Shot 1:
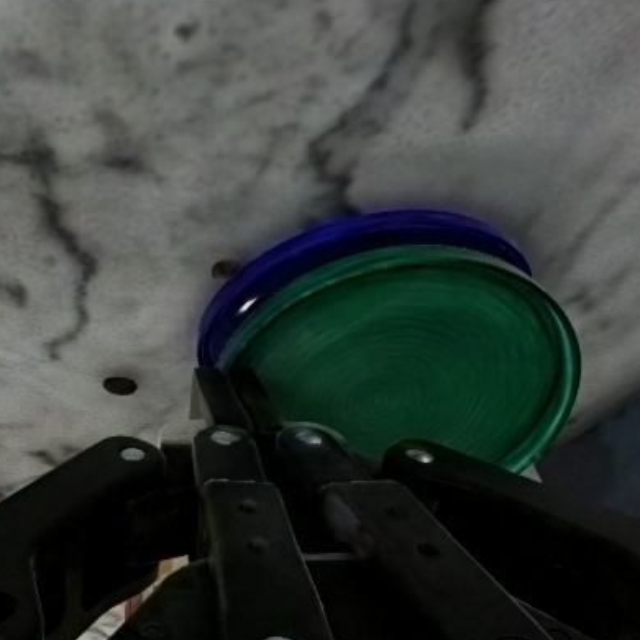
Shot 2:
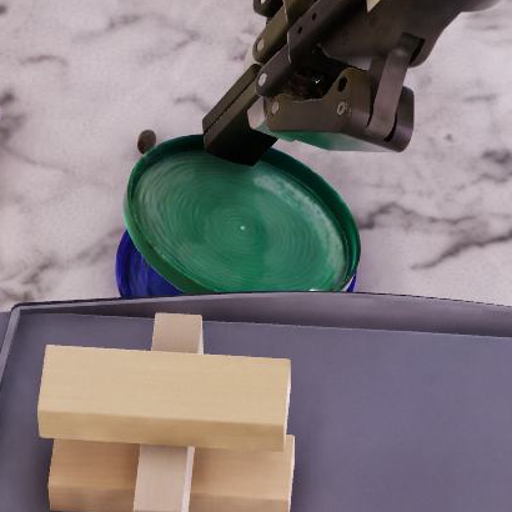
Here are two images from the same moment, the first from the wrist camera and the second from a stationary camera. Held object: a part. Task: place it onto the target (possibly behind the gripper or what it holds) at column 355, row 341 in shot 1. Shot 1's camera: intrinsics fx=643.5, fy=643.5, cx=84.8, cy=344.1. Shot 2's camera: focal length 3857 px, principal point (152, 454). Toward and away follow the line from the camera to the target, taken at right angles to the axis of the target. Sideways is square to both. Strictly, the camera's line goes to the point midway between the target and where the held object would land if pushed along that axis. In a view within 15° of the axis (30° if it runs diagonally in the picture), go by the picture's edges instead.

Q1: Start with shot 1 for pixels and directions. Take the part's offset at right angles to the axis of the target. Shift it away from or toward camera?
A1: Away

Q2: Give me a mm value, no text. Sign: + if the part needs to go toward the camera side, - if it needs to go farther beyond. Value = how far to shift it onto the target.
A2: -1.2

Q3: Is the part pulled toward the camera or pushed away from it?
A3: pulled

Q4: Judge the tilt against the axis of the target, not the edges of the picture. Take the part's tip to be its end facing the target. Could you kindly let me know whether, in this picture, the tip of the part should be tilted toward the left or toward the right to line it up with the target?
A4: The tip should be tilted toward the right.

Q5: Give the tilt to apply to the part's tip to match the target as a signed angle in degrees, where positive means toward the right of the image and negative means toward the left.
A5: +3°

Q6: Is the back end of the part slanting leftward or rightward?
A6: It slants rightward.

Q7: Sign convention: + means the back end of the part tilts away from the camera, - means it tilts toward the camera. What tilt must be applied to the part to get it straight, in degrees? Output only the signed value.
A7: +19
